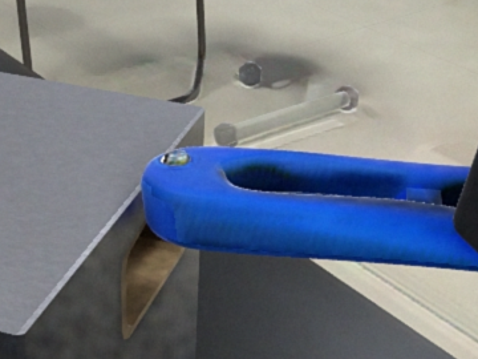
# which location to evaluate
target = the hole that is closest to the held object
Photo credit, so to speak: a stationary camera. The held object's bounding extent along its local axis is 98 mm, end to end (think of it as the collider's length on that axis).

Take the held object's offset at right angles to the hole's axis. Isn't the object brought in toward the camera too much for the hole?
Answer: Yes

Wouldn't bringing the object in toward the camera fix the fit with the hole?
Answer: No

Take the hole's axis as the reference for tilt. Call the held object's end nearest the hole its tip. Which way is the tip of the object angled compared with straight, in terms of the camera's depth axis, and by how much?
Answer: Away from the camera, 3°

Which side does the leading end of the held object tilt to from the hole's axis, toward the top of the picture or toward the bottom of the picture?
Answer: Down

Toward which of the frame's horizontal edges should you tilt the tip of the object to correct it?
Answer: Toward the top edge

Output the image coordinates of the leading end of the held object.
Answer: (146, 188)

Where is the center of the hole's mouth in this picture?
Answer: (157, 246)

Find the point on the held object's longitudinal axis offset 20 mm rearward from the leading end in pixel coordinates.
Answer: (289, 198)

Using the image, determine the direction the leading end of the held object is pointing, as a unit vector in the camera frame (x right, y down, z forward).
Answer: [-0.96, -0.06, 0.27]

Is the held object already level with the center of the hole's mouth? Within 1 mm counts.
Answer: Yes

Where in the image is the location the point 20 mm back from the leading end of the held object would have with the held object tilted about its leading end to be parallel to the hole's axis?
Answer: (288, 216)

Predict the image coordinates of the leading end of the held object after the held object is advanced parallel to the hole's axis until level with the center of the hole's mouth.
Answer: (140, 187)
